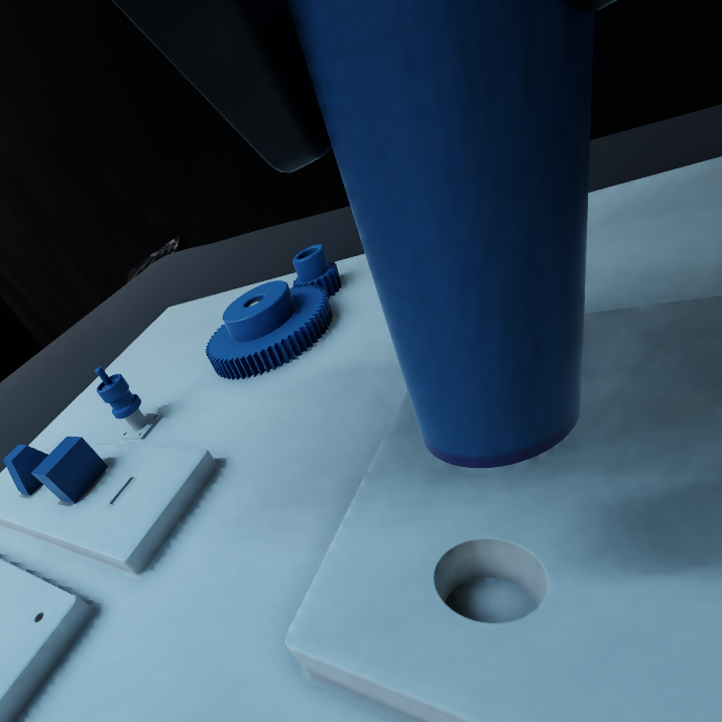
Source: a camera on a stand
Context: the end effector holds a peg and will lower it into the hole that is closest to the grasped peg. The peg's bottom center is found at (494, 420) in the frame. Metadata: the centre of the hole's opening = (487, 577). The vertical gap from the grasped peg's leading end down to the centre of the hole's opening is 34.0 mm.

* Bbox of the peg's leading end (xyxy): [422, 374, 580, 471]
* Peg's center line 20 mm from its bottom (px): (469, 252)
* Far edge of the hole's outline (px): (485, 538)
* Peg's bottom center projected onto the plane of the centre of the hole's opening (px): (499, 573)
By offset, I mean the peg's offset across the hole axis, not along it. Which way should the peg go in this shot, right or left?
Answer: It should go left.
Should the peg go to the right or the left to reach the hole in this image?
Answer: The left
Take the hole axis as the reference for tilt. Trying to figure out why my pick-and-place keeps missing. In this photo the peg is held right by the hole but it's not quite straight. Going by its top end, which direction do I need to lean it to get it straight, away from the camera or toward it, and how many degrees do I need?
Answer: Away from the camera, 2°
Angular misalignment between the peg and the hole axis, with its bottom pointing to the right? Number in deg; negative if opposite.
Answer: 4
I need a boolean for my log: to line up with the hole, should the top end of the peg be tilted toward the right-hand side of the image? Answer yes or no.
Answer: yes
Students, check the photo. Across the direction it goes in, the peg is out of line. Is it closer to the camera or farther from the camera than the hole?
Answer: Farther
